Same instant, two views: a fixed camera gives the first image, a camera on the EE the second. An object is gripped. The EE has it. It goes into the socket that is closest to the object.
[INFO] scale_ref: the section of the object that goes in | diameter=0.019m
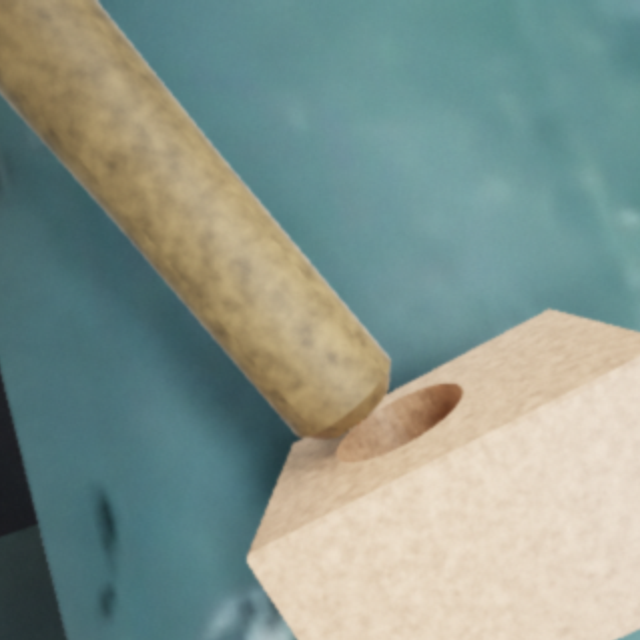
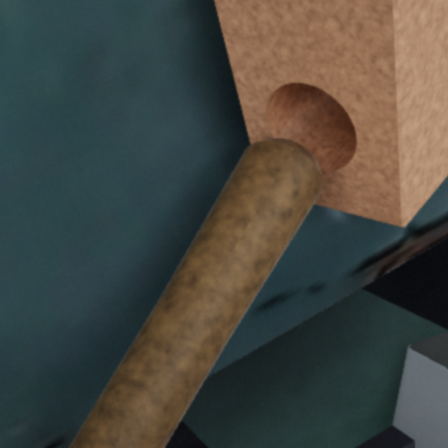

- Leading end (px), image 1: (354, 408)
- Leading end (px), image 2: (289, 160)
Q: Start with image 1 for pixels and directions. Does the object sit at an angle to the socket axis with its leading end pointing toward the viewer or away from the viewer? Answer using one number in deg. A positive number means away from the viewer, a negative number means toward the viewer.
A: +4.2
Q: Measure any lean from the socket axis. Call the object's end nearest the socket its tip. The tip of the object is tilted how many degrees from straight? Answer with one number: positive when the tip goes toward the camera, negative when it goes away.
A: -4.2°
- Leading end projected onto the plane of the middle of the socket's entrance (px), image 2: (300, 148)
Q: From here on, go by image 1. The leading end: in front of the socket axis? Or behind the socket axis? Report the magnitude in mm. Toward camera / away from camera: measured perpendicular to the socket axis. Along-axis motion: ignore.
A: 4 mm behind
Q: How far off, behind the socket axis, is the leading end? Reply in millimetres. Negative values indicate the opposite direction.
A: +4
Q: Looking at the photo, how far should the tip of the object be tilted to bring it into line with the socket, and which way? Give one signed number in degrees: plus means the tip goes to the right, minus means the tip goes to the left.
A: -10.0°
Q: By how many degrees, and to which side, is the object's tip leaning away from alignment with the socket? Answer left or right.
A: 10.0 degrees, right
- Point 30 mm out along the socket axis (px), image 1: (299, 245)
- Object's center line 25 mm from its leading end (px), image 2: (232, 255)
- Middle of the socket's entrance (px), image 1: (398, 420)
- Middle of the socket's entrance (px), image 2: (309, 129)
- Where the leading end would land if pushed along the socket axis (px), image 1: (366, 429)
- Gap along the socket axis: 4 mm
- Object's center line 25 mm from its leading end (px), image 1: (249, 285)
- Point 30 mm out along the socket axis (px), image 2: (221, 228)
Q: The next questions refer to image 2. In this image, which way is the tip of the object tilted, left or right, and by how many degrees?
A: Left, 10.3 degrees
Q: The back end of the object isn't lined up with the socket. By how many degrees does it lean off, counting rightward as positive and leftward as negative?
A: +10.3°
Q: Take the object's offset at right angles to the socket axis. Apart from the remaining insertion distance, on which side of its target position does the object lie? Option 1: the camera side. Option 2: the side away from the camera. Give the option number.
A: 2
